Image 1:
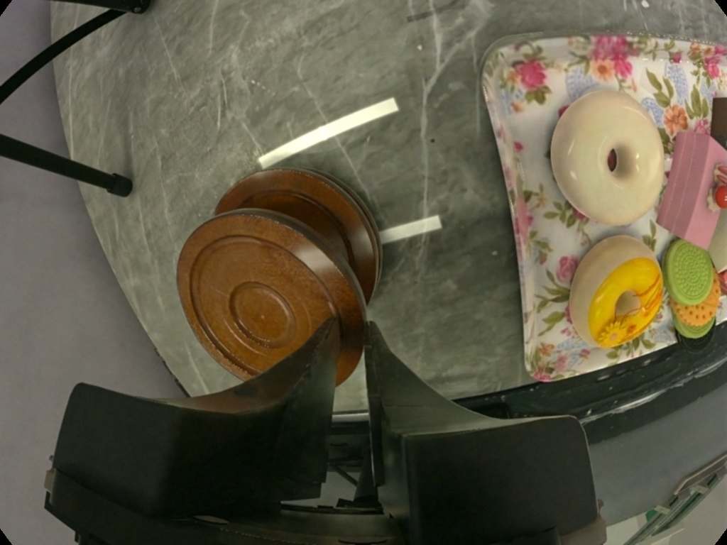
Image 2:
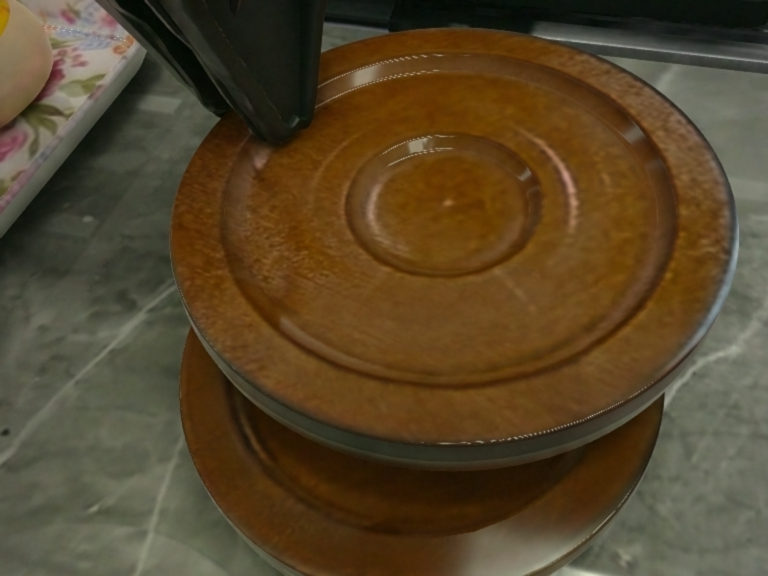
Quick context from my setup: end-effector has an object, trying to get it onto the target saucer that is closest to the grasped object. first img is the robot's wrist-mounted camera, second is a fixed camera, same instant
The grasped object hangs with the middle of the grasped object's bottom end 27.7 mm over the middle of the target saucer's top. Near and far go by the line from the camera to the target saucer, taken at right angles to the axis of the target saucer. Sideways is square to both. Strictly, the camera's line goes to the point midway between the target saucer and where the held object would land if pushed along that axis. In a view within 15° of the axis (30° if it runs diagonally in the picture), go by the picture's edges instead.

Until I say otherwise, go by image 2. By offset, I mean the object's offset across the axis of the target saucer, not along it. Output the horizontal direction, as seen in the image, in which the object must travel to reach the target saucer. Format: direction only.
left
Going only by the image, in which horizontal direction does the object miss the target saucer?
Rightward
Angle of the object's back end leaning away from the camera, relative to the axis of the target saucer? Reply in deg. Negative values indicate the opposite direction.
0
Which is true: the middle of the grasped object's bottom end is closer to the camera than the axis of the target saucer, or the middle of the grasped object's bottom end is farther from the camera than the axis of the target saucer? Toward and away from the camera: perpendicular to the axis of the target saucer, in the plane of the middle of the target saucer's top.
Farther
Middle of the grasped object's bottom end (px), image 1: (267, 308)
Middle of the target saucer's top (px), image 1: (282, 263)
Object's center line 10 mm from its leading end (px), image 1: (258, 318)
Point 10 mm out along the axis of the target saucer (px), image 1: (275, 270)
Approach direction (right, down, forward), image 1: [0.20, -0.42, 0.89]
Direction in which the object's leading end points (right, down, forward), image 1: [0.20, -0.42, 0.89]
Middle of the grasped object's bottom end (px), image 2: (444, 227)
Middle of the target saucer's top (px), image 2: (416, 347)
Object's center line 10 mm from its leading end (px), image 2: (445, 194)
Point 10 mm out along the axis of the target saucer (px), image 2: (414, 323)
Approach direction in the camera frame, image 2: [0.07, 0.60, 0.80]
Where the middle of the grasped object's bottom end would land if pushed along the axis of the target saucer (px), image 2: (444, 301)
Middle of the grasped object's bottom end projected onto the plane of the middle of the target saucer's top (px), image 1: (287, 285)
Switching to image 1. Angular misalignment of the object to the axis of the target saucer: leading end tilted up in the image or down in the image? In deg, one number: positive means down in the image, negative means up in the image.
0
